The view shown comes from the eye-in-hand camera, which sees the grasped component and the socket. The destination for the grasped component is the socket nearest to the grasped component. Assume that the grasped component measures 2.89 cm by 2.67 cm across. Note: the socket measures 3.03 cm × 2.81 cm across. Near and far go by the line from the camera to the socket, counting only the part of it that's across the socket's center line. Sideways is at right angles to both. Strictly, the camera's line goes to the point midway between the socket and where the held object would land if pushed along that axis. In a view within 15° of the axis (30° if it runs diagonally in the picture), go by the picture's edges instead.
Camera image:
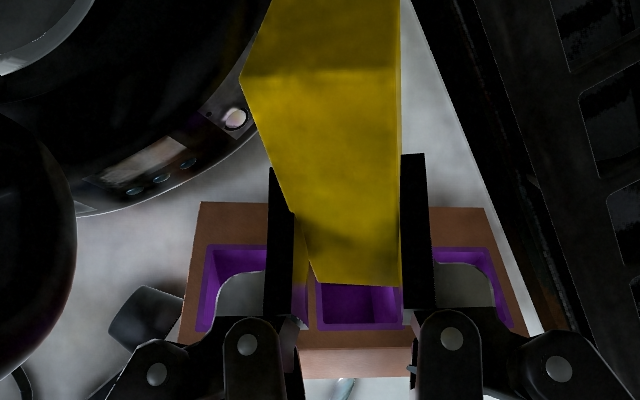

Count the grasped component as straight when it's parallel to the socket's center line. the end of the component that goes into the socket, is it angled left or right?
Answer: right
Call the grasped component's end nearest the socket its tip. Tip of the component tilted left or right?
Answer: Right
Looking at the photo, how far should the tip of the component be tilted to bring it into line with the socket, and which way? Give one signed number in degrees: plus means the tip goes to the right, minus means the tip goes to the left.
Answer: -14.8°
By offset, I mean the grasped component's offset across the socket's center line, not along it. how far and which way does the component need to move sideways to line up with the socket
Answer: 3.5 mm right
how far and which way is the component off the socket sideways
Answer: 3.5 mm left
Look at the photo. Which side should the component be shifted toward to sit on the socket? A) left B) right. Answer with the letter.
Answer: B
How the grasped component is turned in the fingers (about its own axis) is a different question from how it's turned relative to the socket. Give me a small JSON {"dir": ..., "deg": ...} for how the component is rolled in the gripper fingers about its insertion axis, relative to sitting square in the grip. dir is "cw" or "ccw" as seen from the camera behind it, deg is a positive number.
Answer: {"dir": "cw", "deg": 6.4}
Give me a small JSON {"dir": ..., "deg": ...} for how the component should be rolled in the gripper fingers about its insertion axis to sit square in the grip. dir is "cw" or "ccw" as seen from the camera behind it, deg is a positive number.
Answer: {"dir": "ccw", "deg": 6.4}
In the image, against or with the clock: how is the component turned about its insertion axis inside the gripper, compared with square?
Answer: with the clock
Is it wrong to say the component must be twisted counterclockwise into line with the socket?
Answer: No
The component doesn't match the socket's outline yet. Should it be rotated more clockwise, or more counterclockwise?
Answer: It should be rotated more counterclockwise.
